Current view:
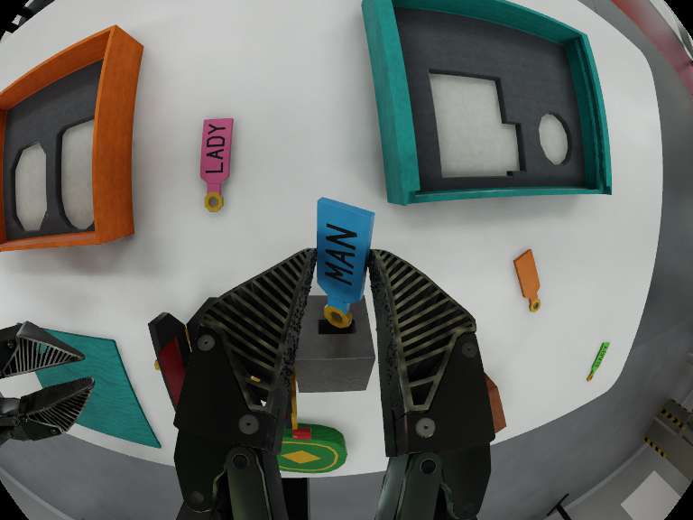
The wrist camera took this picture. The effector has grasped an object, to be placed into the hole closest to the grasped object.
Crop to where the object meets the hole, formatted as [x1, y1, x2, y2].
[300, 270, 410, 380]
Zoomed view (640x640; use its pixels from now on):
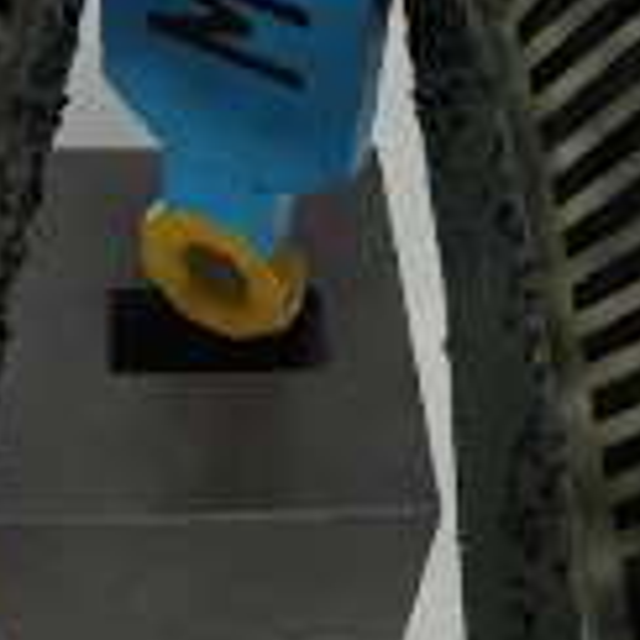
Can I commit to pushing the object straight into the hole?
No. Roll the object 33 deg counterclockwise, as seen from its back end. Then slide it straight in.
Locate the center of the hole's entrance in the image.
(214, 329)
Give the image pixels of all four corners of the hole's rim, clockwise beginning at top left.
(103, 289), (318, 285), (330, 369), (105, 375)
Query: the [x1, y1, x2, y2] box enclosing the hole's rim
[103, 285, 330, 375]
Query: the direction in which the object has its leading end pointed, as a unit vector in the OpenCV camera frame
[-0.06, 0.78, 0.63]
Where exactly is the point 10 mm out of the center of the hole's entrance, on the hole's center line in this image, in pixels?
(219, 258)
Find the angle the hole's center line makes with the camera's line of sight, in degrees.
37
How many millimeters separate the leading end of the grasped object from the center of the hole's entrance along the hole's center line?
1.5 mm
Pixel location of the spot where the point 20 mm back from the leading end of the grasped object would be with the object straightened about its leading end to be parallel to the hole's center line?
(230, 160)
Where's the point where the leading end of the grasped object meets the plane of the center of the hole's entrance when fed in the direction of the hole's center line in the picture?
(218, 324)
